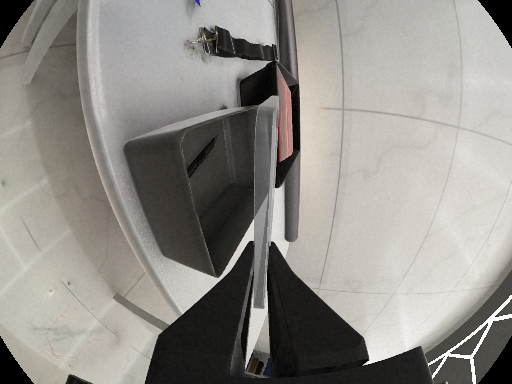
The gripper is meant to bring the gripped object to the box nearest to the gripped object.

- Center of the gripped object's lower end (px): (266, 175)
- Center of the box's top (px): (246, 173)
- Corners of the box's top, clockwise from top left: (176, 131), (266, 103), (271, 188), (217, 283)
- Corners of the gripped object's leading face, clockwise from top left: (255, 108), (272, 95), (268, 190), (253, 314)
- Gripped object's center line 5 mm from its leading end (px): (271, 175)
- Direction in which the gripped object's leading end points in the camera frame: [-0.99, -0.06, 0.09]
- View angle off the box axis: 69°
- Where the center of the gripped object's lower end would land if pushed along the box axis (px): (236, 173)
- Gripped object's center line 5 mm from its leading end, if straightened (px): (271, 175)
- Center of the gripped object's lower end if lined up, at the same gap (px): (272, 174)
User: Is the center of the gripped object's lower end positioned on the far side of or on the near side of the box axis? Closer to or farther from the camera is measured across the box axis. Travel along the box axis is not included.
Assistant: Near side
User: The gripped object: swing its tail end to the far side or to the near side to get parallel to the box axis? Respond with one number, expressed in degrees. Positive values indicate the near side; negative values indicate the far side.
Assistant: +13
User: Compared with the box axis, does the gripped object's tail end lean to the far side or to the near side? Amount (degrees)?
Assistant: Far side, 13°
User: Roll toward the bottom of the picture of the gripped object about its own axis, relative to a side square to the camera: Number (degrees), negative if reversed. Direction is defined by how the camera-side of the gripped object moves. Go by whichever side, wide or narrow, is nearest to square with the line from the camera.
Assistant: +24
